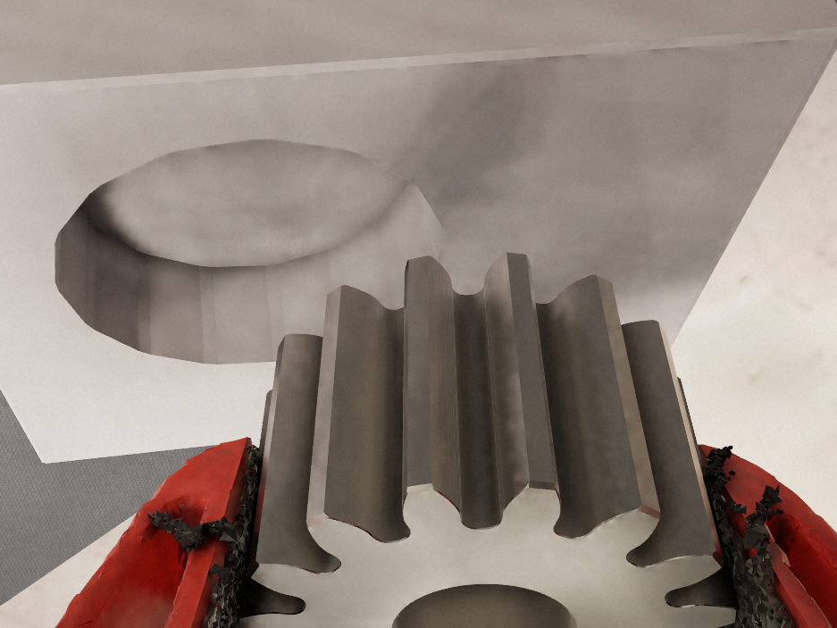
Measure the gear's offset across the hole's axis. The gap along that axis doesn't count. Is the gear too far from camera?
Yes

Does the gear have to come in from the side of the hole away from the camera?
Yes

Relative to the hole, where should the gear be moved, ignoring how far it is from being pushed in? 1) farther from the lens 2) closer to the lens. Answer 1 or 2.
2

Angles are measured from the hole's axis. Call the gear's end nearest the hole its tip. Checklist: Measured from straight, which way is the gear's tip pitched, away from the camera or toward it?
The tip is pitched 15° away from the camera.

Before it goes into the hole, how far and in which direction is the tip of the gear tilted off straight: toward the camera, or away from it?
15° away from the camera

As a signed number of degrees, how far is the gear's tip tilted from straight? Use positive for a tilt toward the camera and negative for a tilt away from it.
-15°

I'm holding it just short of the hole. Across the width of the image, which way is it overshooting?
To the right.

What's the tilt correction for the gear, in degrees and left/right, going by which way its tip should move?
8° left

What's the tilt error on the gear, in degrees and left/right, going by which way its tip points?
8° right

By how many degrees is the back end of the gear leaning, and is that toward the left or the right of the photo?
8°, toward the left.
